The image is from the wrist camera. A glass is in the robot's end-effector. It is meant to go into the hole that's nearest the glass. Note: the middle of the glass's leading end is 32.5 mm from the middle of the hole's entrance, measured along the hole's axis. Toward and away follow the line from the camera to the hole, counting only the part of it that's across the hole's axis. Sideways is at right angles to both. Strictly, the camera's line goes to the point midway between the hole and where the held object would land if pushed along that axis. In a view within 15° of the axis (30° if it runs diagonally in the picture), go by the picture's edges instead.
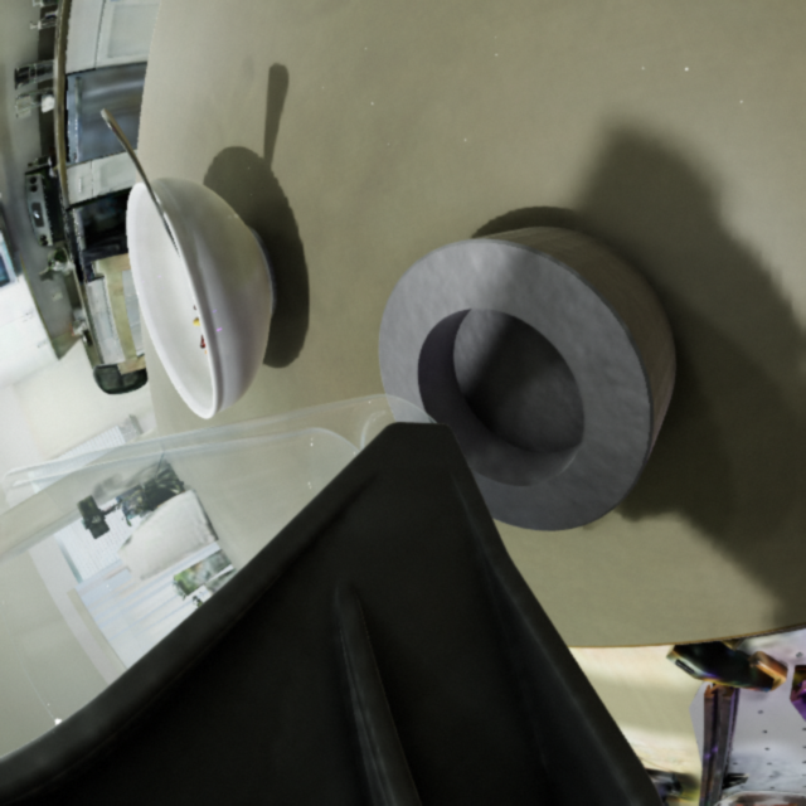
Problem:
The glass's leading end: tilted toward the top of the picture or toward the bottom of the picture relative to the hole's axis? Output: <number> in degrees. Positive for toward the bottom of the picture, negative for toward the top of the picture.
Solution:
6.8
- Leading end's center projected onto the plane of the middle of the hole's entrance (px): (479, 426)
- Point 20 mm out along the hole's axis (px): (451, 437)
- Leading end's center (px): (410, 483)

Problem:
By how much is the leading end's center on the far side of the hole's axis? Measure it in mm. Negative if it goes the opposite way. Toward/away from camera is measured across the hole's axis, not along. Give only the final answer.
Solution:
9.7
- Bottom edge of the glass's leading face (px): (462, 563)
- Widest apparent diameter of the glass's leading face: 192 px
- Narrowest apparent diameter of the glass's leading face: 104 px
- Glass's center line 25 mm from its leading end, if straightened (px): (337, 540)
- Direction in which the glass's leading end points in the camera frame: [0.74, -0.33, 0.59]
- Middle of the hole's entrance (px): (492, 404)
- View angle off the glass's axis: 58.3°
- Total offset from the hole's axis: 10.1 mm
